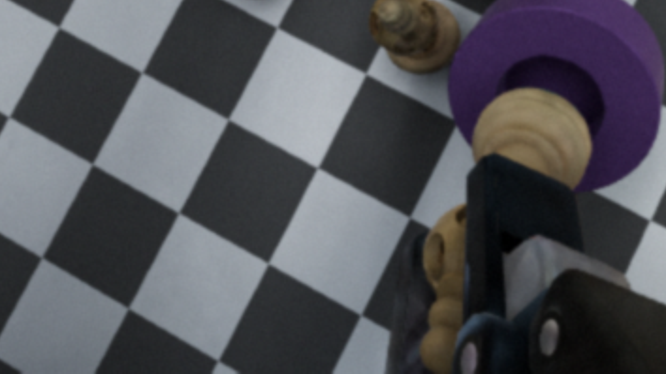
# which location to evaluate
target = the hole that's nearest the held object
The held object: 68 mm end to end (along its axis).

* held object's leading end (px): (534, 136)
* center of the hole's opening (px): (548, 106)
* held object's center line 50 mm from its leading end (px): (471, 284)
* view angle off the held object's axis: 36 degrees
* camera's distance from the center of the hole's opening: 18.4 cm
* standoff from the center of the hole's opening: 19.8 mm
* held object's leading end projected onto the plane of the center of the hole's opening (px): (550, 96)
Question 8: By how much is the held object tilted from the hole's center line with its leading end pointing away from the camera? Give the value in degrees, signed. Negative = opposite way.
0
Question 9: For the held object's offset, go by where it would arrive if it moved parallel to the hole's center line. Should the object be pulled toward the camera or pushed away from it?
pushed
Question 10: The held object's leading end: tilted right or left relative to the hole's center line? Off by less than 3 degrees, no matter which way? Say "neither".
neither
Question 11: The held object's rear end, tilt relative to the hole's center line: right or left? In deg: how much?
left, 1 degree
